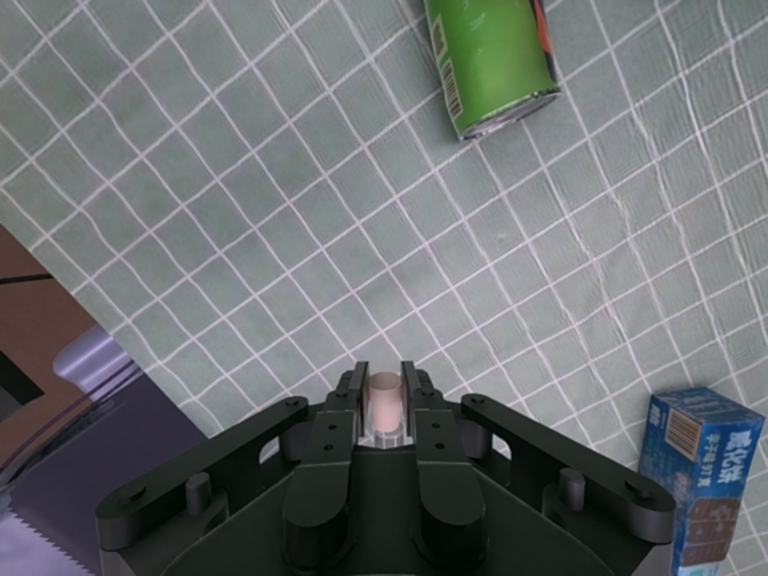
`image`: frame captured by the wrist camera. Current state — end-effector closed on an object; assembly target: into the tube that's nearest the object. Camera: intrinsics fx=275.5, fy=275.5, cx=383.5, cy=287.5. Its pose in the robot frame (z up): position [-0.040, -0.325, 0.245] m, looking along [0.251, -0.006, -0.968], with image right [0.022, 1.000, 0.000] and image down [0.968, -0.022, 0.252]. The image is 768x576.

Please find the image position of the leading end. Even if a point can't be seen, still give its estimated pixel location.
(386, 423)
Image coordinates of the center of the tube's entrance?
(389, 423)
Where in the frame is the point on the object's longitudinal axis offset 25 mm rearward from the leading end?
(385, 384)
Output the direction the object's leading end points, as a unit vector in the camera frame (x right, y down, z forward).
[0.02, 0.97, 0.25]
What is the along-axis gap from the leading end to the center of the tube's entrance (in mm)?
0.9 mm
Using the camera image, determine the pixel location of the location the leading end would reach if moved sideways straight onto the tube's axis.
(389, 422)
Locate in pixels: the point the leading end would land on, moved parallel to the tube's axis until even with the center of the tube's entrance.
(386, 424)
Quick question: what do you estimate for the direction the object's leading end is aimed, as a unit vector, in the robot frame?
[1.00, 0.00, 0.00]
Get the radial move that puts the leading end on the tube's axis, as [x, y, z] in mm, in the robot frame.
[0.0, 1.8, -0.2]
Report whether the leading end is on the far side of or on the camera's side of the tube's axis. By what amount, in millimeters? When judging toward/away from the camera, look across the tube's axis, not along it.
camera's side, 0.2 mm
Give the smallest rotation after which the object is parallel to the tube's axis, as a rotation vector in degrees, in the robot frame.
[0, 1, 0]
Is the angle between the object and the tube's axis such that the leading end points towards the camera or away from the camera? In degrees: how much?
towards, 1°
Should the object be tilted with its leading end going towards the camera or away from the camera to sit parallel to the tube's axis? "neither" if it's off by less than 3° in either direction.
neither
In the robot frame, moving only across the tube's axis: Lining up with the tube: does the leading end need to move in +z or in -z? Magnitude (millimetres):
-z, 0.2 mm
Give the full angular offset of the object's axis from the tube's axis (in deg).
1°
